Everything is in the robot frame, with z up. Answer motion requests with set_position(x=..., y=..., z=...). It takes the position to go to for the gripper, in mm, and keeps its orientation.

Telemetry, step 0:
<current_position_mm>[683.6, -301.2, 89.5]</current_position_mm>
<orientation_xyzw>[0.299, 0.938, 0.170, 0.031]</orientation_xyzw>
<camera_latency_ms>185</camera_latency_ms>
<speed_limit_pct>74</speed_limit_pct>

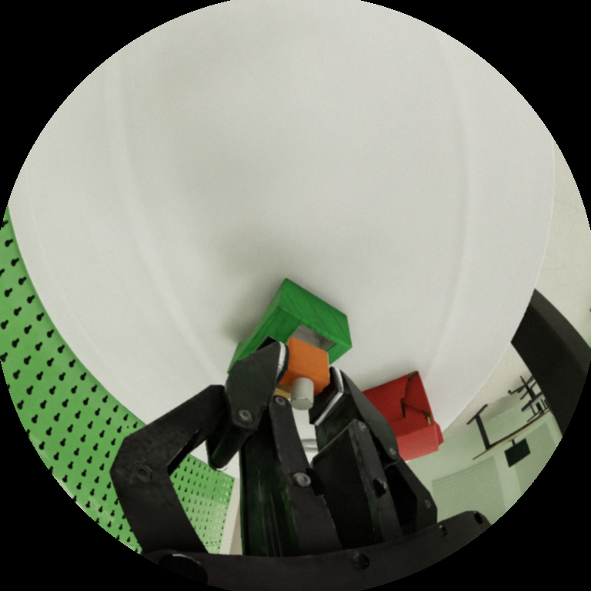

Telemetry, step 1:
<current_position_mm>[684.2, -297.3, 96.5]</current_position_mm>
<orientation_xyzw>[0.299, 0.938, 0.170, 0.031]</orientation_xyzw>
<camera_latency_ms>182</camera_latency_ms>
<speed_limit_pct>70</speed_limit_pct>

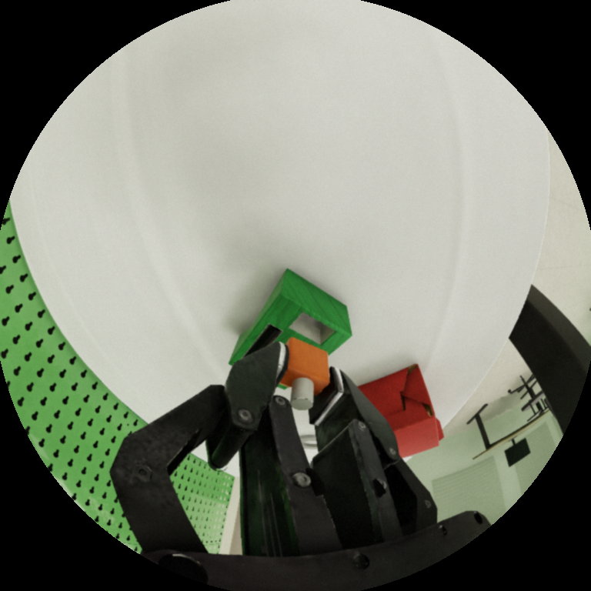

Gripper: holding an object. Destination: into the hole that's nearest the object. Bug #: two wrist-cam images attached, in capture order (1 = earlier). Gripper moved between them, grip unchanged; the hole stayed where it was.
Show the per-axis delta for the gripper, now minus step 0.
[0.6, 3.9, 7.0]
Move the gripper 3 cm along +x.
set_position(x=714.2, y=-297.3, z=96.5)
